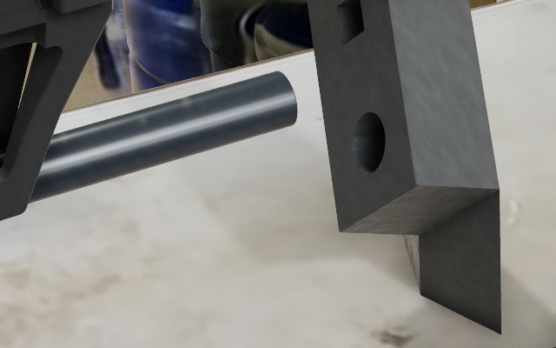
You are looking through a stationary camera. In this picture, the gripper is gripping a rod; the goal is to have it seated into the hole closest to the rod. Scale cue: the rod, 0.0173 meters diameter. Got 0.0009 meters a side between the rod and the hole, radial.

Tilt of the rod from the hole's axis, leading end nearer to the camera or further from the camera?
Nearer
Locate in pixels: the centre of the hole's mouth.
(368, 143)
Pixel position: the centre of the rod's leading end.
(284, 98)
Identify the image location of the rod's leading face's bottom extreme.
(290, 125)
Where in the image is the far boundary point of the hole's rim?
(352, 141)
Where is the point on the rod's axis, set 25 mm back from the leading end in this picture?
(210, 119)
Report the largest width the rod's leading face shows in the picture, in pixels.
57
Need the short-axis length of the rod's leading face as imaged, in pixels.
23
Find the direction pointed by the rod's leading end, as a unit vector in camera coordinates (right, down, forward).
[0.88, -0.27, 0.39]
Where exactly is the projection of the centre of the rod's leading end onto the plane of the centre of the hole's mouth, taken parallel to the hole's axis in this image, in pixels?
(368, 104)
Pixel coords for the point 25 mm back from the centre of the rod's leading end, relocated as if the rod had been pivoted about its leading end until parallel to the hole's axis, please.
(211, 93)
